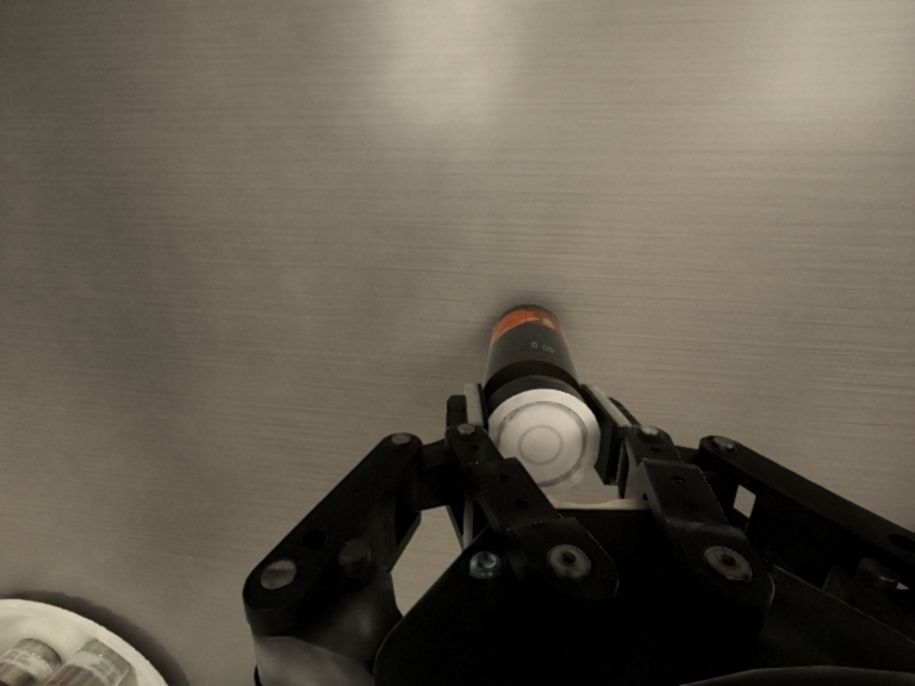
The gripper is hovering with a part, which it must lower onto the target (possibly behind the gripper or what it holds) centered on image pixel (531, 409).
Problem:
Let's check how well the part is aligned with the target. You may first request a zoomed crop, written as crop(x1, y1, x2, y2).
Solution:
crop(430, 240, 660, 470)
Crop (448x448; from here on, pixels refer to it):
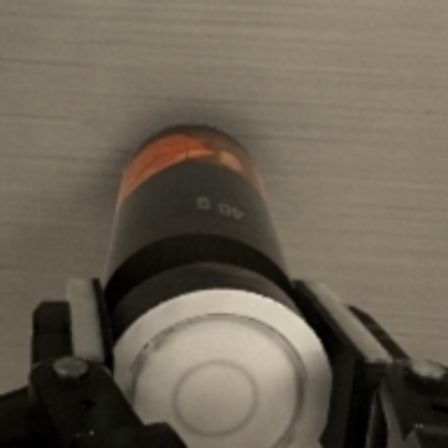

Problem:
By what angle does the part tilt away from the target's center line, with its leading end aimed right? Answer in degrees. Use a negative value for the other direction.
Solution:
-9

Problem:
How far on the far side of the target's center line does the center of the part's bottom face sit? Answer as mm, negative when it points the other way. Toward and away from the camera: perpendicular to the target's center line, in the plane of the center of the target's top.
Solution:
2.3

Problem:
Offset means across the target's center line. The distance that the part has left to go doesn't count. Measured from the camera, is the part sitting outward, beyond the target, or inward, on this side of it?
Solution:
Outward

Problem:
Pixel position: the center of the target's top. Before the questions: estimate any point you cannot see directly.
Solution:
(197, 328)

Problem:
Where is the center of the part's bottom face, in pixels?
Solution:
(202, 364)

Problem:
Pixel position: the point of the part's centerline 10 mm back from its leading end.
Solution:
(212, 391)

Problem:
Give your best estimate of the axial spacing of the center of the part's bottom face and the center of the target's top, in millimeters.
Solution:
9.8 mm

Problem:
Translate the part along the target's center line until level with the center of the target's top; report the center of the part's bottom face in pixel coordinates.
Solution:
(200, 338)

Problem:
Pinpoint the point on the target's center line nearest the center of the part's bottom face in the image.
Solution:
(199, 353)

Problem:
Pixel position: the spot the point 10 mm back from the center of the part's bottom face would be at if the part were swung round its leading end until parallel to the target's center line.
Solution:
(204, 394)
